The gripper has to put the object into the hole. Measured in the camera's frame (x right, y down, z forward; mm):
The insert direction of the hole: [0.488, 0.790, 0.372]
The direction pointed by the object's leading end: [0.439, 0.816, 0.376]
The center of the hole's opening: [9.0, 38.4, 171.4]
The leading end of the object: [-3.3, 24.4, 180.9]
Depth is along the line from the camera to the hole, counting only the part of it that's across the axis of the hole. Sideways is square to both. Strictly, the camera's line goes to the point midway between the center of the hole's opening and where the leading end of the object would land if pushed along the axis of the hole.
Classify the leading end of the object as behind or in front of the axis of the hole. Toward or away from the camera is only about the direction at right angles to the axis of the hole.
Behind
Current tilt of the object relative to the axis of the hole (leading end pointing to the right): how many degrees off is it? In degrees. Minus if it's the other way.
-3
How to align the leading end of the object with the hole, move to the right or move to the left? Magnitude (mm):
1.7 mm right
